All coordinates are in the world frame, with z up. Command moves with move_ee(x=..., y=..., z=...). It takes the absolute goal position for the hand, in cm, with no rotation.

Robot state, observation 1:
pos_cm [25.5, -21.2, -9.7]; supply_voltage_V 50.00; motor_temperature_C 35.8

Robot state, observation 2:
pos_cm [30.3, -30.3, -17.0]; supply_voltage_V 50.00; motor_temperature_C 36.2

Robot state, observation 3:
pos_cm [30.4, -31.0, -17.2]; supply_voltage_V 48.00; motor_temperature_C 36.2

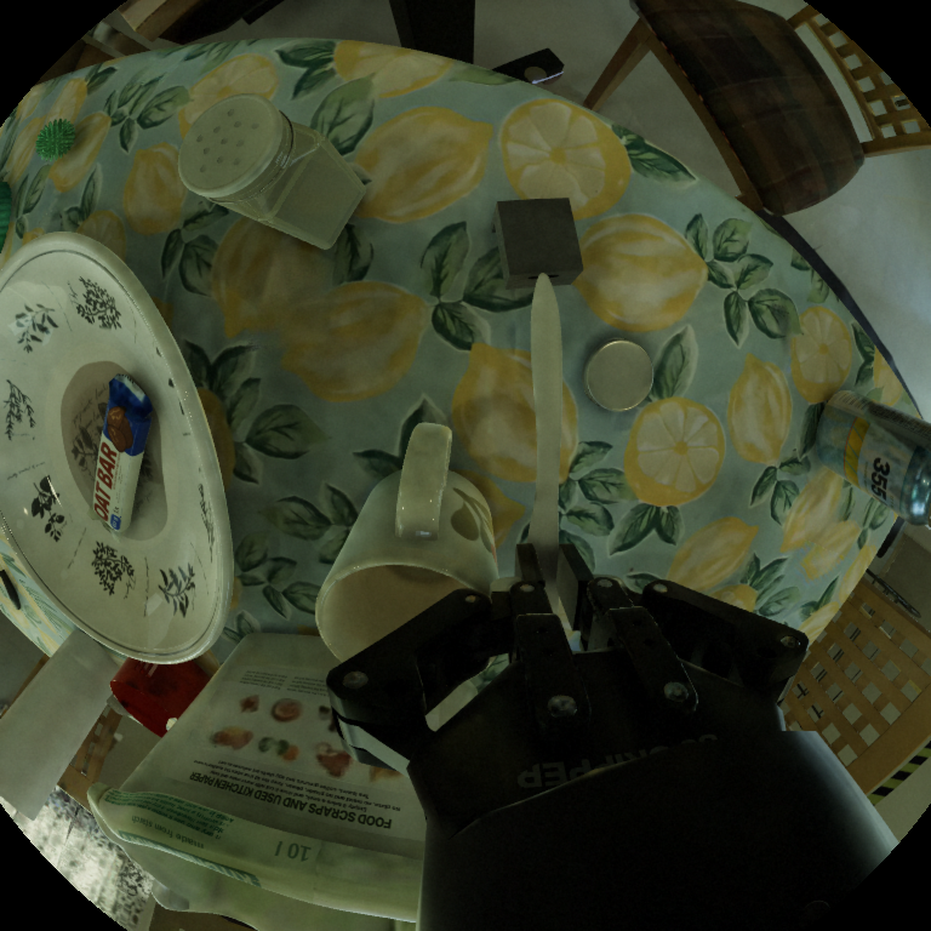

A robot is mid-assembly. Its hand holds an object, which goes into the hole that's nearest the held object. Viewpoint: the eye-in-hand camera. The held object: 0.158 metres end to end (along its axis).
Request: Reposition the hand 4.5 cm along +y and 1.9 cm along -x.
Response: move_ee(x=28.5, y=-26.5, z=-17.2)
